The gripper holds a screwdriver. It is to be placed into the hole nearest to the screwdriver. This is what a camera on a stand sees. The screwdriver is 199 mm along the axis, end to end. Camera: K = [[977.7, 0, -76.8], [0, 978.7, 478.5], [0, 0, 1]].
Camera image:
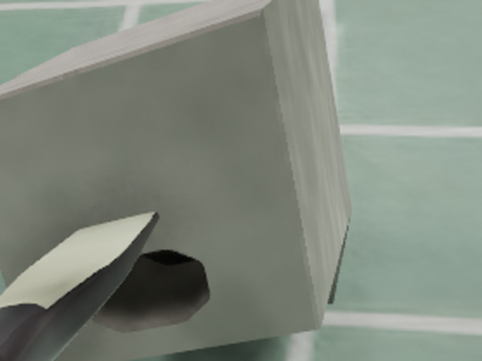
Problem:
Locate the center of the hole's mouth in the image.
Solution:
[144, 292]
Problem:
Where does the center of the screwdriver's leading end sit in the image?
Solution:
[116, 225]
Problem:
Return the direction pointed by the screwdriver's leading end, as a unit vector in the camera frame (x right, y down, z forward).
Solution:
[0.42, -0.50, 0.75]
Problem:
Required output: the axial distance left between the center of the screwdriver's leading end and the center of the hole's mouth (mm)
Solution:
10.3 mm
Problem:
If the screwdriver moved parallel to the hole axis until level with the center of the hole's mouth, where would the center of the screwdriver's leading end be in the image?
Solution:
[143, 195]
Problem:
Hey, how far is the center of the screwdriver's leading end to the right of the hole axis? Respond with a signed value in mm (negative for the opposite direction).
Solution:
-1.3
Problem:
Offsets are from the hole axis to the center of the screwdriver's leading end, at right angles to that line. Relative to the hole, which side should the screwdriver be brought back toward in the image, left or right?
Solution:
Right
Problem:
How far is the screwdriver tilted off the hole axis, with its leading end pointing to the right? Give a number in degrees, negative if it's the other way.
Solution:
0.8
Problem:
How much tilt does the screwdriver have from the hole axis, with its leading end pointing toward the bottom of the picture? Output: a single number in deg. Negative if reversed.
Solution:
-1.2
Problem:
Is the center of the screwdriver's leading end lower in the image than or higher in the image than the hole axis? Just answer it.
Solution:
higher
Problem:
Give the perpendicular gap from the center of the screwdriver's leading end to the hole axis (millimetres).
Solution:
10.1 mm
